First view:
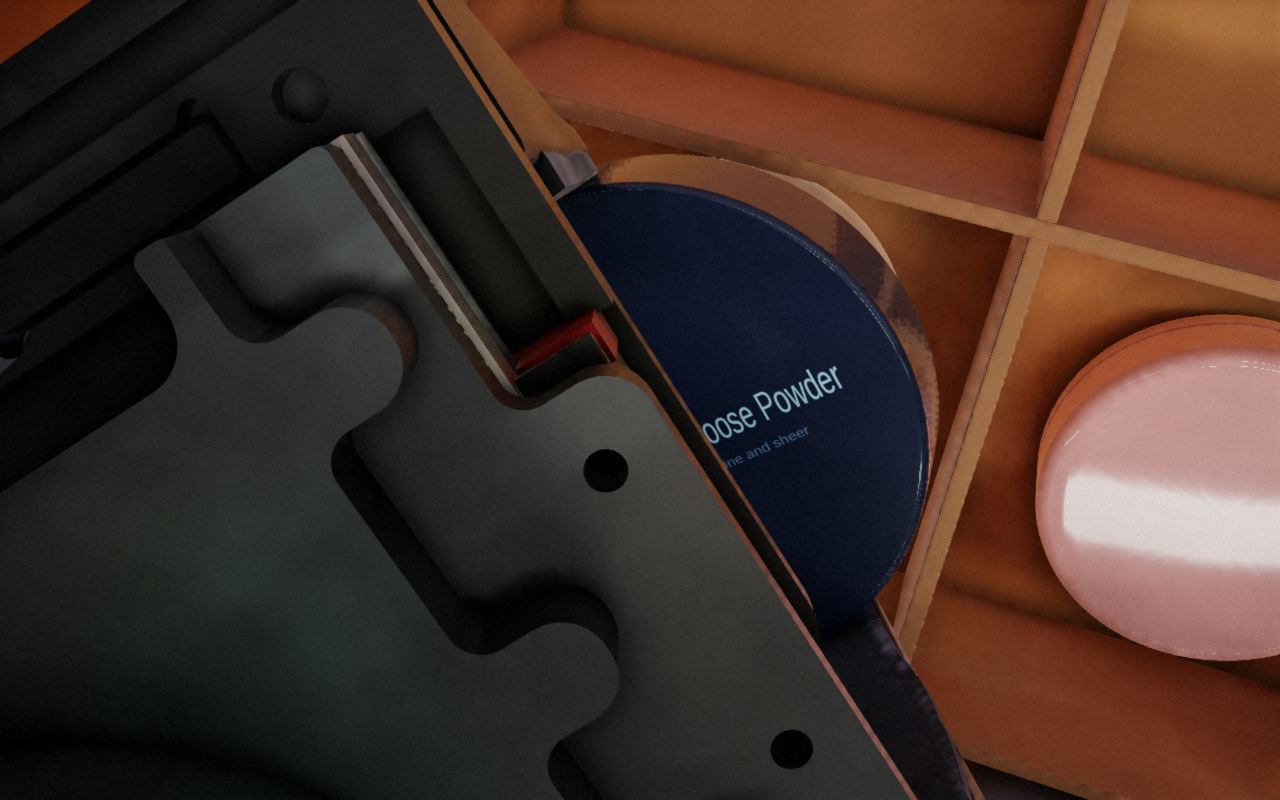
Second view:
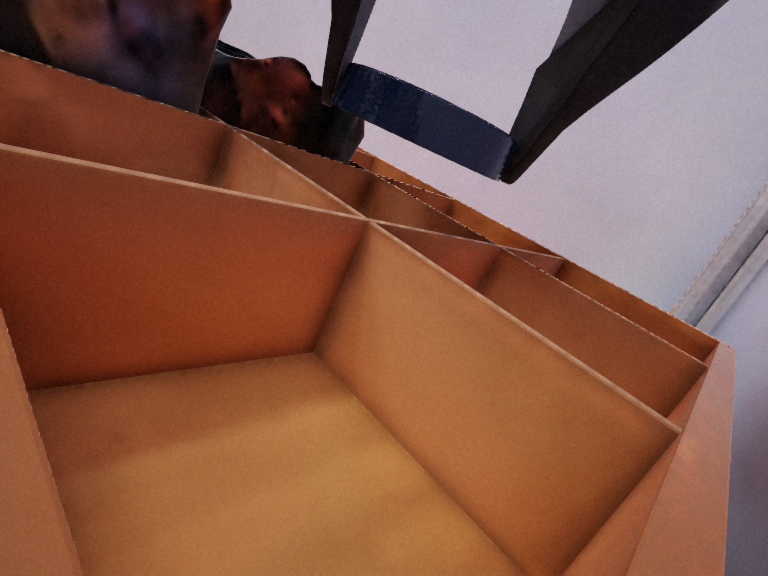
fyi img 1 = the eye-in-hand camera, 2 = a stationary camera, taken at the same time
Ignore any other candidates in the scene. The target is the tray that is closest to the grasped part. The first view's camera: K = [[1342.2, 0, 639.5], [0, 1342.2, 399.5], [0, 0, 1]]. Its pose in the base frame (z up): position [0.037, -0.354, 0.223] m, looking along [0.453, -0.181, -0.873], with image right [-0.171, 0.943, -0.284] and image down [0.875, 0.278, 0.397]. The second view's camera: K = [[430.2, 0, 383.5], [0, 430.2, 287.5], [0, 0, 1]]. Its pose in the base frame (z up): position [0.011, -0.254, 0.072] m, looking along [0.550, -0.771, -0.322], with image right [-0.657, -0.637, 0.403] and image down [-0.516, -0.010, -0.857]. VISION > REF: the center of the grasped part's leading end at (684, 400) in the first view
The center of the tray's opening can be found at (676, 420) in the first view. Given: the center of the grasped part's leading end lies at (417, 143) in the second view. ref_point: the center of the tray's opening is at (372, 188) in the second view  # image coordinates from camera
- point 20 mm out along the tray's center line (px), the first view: (638, 480)
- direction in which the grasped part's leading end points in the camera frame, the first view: [0.28, -0.40, 0.87]
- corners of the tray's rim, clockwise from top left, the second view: (233, 127), (374, 173), (497, 244), (369, 218)
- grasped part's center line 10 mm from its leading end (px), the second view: (429, 116)
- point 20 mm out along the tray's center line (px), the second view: (393, 140)
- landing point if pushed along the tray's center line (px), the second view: (391, 202)
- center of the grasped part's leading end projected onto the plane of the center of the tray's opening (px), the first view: (725, 336)
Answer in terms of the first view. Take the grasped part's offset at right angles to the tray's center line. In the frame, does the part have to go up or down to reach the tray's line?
It has to go down in the frame.
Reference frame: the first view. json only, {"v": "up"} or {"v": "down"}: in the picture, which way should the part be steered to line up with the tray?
{"v": "down"}
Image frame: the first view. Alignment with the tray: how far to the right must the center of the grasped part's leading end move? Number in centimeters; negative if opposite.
-0.70
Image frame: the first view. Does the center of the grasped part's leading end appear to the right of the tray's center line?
yes
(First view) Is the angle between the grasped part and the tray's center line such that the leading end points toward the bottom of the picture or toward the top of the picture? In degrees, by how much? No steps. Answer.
0°
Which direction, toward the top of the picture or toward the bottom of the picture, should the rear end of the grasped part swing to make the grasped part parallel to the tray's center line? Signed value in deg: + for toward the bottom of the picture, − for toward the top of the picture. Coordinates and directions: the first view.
0
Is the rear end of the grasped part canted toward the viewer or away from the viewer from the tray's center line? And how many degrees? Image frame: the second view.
0°
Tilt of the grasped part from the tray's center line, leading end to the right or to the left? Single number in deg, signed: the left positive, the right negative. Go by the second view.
0
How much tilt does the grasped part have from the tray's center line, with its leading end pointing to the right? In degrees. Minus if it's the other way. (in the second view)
0
